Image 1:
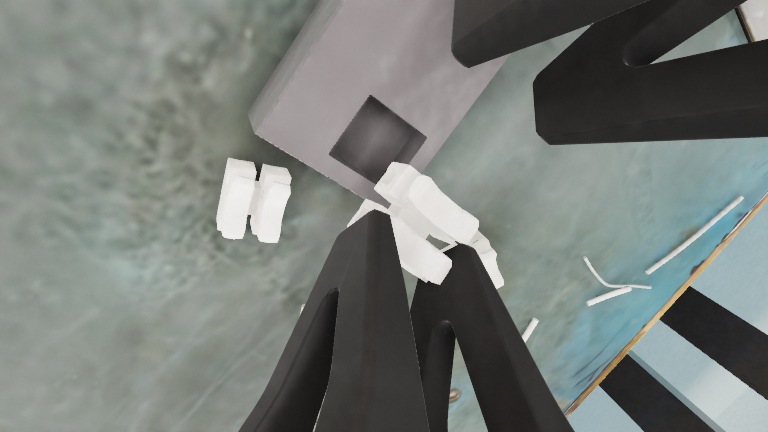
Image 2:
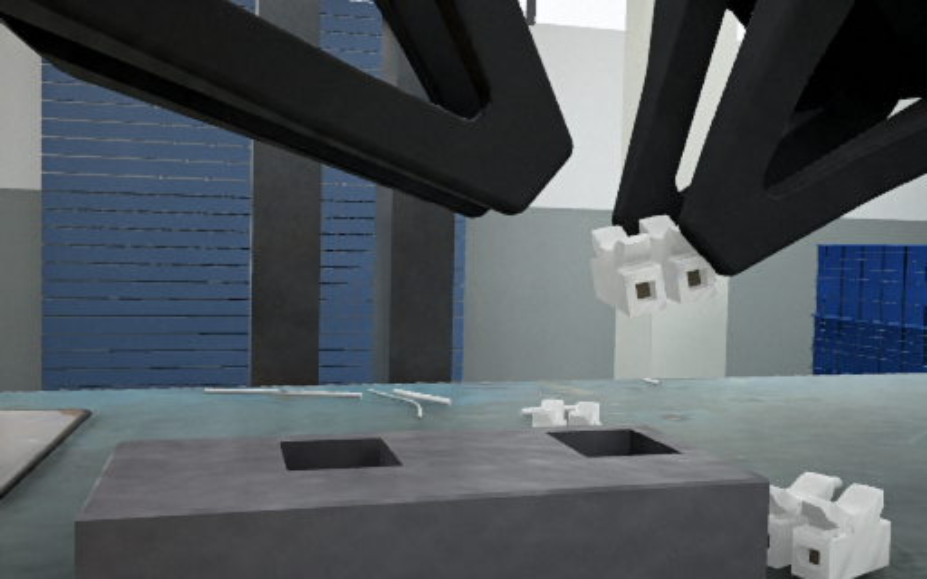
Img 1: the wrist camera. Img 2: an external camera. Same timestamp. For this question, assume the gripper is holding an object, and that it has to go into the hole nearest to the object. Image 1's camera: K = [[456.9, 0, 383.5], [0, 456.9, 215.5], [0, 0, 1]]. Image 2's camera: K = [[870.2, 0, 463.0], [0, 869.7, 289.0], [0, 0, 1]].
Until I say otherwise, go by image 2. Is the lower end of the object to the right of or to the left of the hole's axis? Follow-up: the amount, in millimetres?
Right, 7.3 mm

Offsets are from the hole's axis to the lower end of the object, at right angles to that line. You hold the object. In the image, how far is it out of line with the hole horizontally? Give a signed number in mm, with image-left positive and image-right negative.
-7.3 mm

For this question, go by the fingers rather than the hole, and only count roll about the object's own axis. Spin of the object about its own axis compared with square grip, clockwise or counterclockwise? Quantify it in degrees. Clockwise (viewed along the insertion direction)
Clockwise, 15 degrees

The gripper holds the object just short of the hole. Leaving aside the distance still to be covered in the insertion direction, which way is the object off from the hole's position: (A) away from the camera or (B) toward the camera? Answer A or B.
A

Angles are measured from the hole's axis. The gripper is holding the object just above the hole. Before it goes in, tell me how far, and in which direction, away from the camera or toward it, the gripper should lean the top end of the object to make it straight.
11 degrees, away from the camera

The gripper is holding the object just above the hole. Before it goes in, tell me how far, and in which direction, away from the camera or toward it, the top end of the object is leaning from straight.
11 degrees, toward the camera

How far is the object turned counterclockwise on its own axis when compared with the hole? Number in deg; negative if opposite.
-6
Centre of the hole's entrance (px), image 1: [379, 145]
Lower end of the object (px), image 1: [400, 218]
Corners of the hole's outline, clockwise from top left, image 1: [370, 93], [427, 137], [387, 192], [327, 154]
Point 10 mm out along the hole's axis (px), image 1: [392, 158]
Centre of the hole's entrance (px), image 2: [610, 442]
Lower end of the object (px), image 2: [654, 297]
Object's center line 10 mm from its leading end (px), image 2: [646, 246]
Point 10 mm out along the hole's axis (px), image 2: [612, 389]
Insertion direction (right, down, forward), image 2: [-0.02, 1.00, 0.05]
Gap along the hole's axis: 27.1 mm
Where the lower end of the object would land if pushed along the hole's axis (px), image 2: [650, 439]
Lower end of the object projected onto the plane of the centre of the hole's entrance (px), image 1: [363, 174]

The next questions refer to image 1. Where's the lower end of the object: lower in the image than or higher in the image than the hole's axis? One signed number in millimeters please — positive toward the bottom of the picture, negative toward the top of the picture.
7.4

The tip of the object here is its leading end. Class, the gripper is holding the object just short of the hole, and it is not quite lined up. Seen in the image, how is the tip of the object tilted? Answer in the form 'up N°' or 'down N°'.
down 15°

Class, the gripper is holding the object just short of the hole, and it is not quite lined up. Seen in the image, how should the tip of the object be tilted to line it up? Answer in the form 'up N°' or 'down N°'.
up 15°
